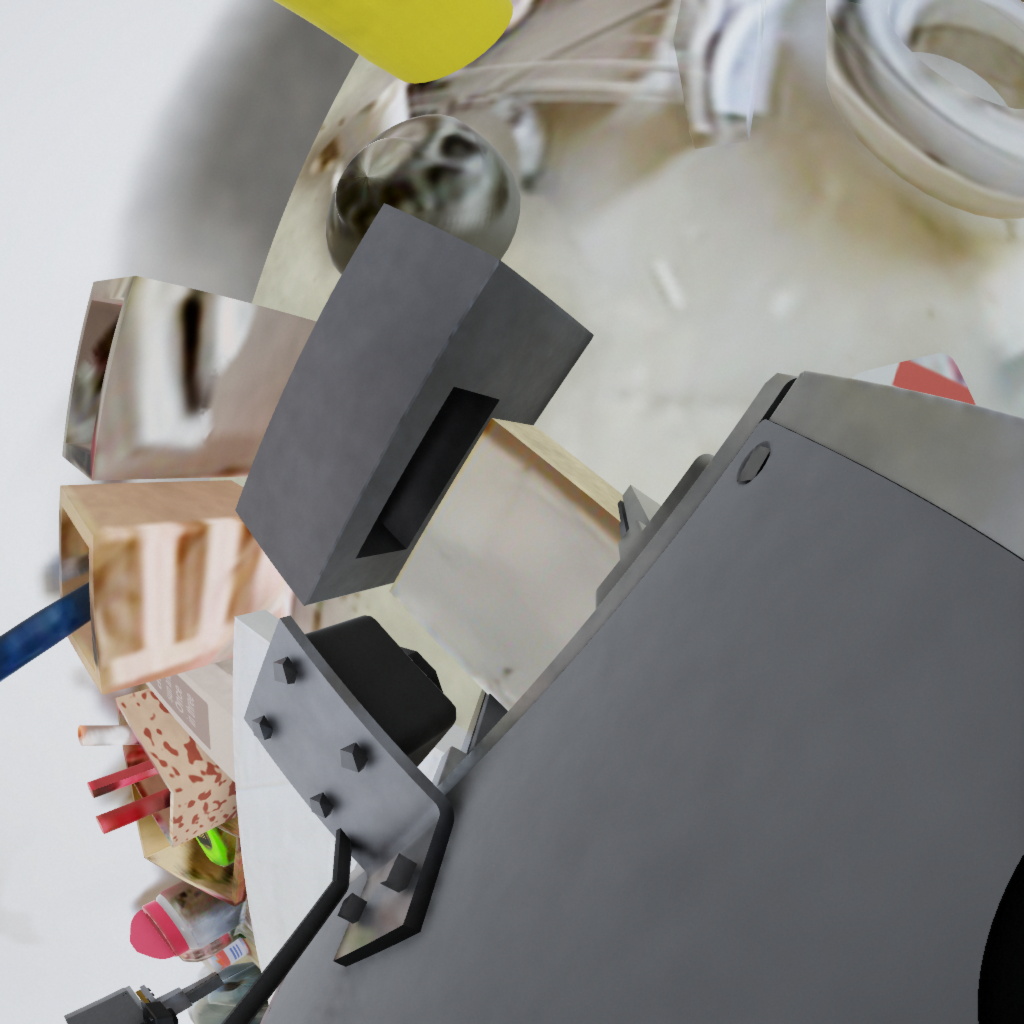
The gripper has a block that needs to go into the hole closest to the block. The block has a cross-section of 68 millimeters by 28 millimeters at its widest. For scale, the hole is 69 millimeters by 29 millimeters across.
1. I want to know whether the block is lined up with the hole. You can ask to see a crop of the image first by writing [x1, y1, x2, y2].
[320, 290, 690, 660]
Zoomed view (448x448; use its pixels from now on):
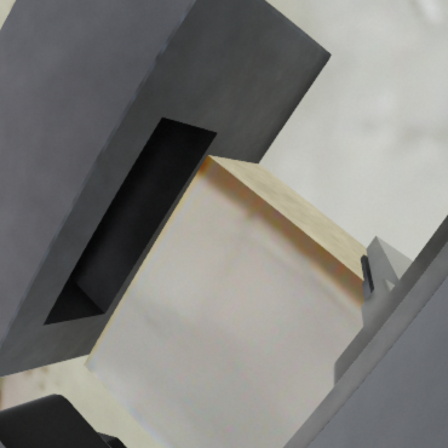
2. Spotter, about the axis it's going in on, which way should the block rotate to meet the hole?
Clockwise
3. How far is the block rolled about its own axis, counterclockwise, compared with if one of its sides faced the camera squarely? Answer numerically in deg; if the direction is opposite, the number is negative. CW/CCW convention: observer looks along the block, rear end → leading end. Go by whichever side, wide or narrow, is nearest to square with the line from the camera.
25
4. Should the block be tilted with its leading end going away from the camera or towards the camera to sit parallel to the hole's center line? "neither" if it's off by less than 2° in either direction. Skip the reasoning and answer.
neither
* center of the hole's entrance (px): x=128, y=228
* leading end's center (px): x=170, y=265
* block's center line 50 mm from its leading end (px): x=307, y=390
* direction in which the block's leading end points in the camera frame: [-0.71, -0.62, 0.33]
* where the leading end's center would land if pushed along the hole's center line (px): x=129, y=226
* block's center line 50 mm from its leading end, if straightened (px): x=308, y=390
